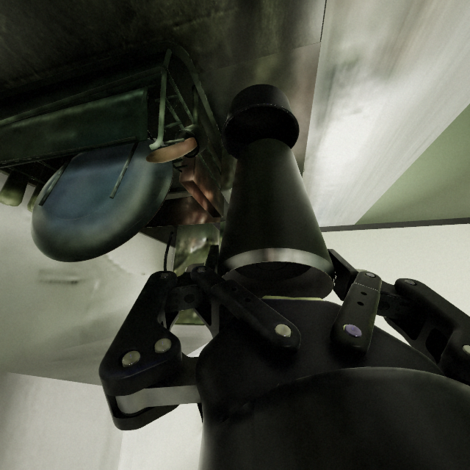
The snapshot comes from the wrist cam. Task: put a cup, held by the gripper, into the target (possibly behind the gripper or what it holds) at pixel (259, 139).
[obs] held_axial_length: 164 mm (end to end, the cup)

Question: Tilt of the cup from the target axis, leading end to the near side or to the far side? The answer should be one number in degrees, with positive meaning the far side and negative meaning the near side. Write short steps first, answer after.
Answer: If it were straight, the cup would be seen about 54° from end-on
It's seen about 31° from end-on
Its back end leans 54 - 31 = 23° to the near side, so its leading end points to the far side
Final answer: 23
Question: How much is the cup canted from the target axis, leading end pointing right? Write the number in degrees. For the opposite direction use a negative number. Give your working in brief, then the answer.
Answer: Leading end at (265,167)
50 mm back along its center line: (267,193)
If it were straight, that would be at (266,204)
The difference has a component of 0.7 px right
At about 0.92 px/mm, that's 0.7 / 0.92 = 0.8 mm
Its back end leans asin(0.8 / 50) = 1° that way, so its leading end points left
Final answer: -1
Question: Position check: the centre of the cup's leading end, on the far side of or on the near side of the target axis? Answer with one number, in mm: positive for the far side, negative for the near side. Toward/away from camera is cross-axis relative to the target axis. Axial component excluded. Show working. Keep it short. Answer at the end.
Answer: Leading end at (265,167), target at (259,139)
Gap along the axis ≈ 18.0 mm
Pushed straight in, it lands at (264,155)
Its miss has a component of 16.4 px to the far side
Scale that way ≈ 0.6 px/mm
Offset = 16.4 / 0.6 = 27.3 mm
Final answer: 27.3
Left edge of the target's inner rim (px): (223,143)
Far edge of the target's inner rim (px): (260,162)
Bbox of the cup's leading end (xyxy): [236, 138, 295, 190]
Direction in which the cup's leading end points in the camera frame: [0.06, -0.77, 0.64]
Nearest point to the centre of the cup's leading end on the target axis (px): (259,152)
